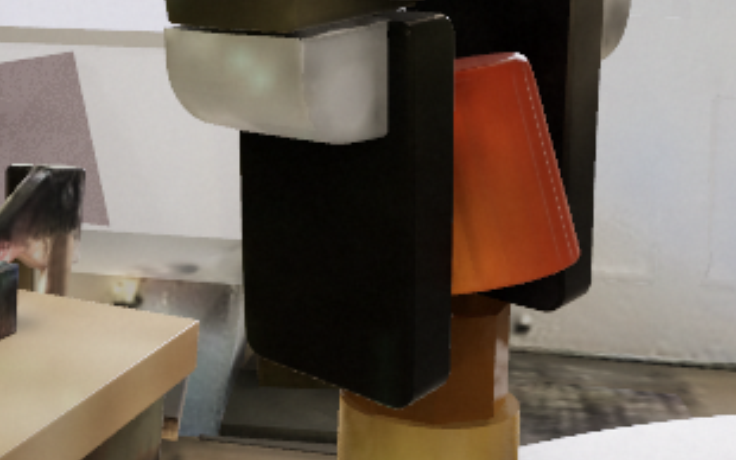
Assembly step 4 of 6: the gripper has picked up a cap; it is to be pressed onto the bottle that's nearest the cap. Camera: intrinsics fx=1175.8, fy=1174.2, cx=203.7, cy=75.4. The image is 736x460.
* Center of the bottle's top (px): [426, 298]
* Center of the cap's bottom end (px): [465, 268]
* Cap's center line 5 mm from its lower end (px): [457, 221]
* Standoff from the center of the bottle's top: 6.4 mm
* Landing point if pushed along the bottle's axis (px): [462, 329]

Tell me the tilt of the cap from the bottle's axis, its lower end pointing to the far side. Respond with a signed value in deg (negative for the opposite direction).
-0.2

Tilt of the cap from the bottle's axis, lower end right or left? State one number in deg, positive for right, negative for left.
11.3

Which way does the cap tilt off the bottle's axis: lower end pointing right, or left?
Right

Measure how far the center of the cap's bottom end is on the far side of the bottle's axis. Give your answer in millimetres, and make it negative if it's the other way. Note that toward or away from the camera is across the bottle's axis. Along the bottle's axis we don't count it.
-12.1

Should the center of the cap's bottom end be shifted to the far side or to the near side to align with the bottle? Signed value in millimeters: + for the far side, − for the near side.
12.1
